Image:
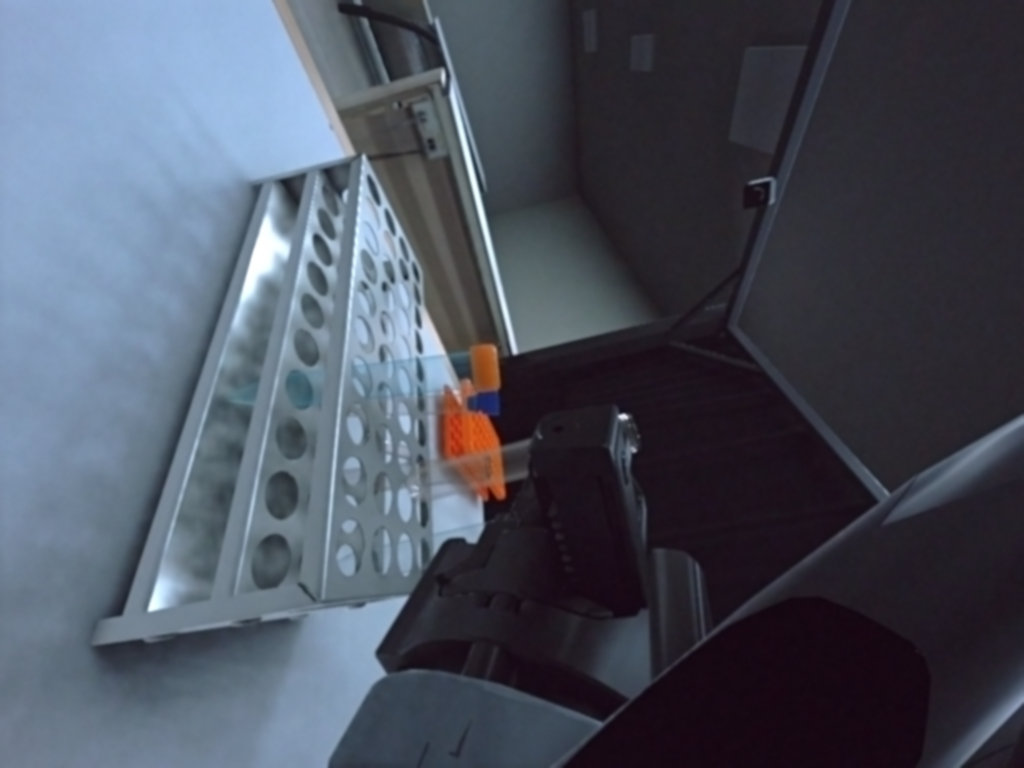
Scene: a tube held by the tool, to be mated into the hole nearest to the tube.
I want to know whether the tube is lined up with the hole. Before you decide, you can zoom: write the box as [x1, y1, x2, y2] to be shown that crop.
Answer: [340, 390, 550, 600]
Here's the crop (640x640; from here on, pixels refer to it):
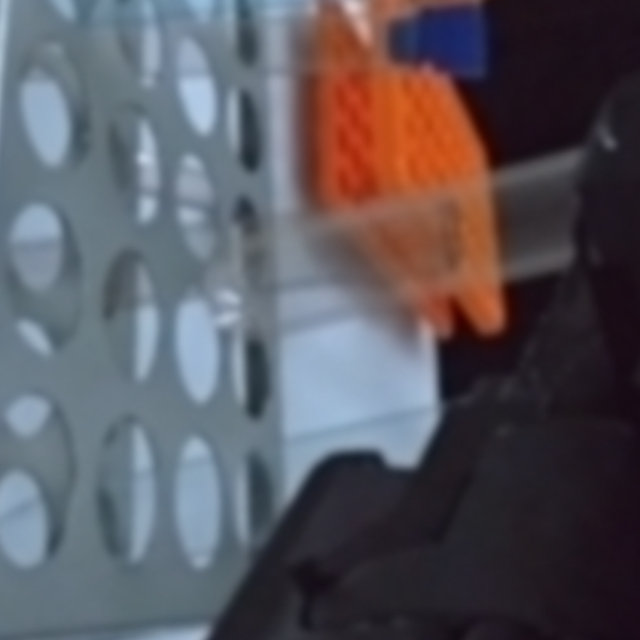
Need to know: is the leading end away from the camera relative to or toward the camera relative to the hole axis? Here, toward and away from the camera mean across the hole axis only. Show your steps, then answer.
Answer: Leading end at (209, 298), hole at (133, 314)
Gap along the axis ≈ 10.7 mm
Pushed straight in, it lands at (138, 311)
Its miss has a component of 5.5 px away from the camera
Scale that way ≈ 3.22 px/mm
Offset = 5.5 / 3.22 = 1.7 mm
Answer: Away
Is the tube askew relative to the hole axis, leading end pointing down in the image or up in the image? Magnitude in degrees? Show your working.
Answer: Leading end at (209, 298)
50 mm back along its center line: (540, 216)
If it were straight, that would be at (547, 235)
The difference has a component of 19.9 px up in the image
At about 7.3 px/mm, that's 19.9 / 7.3 = 2.7 mm
Its back end leans asin(2.7 / 50) = 3° that way, so its leading end points down in the image
Answer: Down, 3°
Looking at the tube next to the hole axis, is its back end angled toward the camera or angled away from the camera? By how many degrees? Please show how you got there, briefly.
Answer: If it were straight, the tube would be seen about 68° from end-on
It's seen about 63° from end-on
Its back end leans 68 - 63 = 5° toward the camera, so its leading end points away from the camera
Answer: Toward, 5°
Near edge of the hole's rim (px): (102, 320)
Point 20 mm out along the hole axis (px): (267, 289)
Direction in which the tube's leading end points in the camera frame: [-0.96, 0.27, 0.13]
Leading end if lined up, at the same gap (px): (205, 301)
